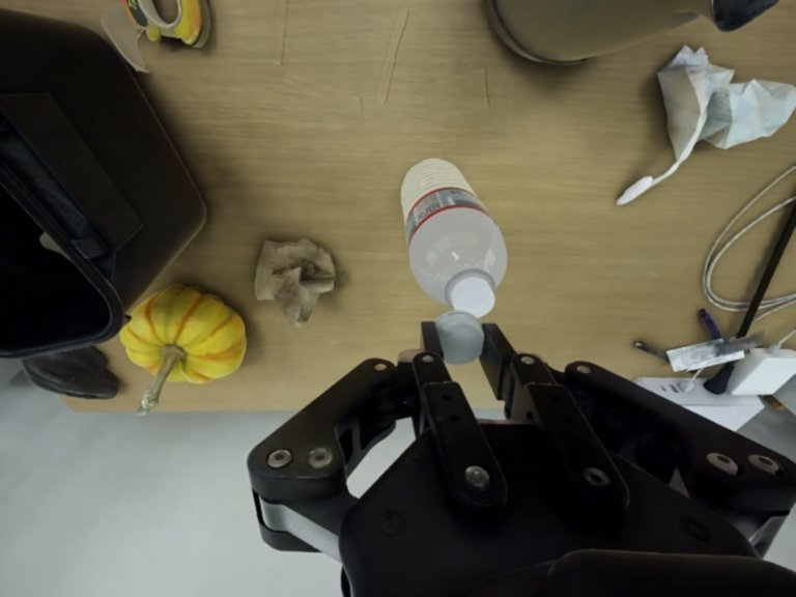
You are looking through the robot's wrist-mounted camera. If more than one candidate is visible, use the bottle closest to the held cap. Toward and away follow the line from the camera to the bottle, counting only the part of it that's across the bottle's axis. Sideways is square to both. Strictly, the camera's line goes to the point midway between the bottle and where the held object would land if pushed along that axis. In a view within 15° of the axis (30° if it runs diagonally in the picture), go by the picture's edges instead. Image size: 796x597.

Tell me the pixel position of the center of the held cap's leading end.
[455, 333]
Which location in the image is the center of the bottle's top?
[474, 303]
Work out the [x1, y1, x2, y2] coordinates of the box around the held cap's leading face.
[430, 310, 482, 354]
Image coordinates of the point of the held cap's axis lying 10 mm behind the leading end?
[458, 343]
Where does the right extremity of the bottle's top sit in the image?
[494, 297]
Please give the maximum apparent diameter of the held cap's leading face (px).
52
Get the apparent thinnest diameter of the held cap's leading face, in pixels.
44
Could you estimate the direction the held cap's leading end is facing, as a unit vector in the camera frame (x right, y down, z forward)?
[0.02, -0.43, 0.90]
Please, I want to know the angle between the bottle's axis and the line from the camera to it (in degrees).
40
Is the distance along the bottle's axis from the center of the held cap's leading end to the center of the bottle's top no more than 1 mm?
no
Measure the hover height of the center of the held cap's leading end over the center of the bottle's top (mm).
8.8
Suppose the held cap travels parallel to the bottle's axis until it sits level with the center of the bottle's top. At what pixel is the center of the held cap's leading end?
[453, 322]
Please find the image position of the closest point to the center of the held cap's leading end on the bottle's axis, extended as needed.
[478, 313]
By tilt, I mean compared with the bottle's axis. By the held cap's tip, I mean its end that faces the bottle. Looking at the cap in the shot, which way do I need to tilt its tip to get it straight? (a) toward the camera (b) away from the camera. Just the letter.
a
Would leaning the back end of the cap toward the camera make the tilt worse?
Yes
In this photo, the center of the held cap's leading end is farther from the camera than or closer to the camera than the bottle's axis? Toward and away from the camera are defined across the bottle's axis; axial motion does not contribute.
farther
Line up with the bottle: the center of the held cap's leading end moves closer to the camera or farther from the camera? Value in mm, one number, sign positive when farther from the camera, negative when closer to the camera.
-8.8
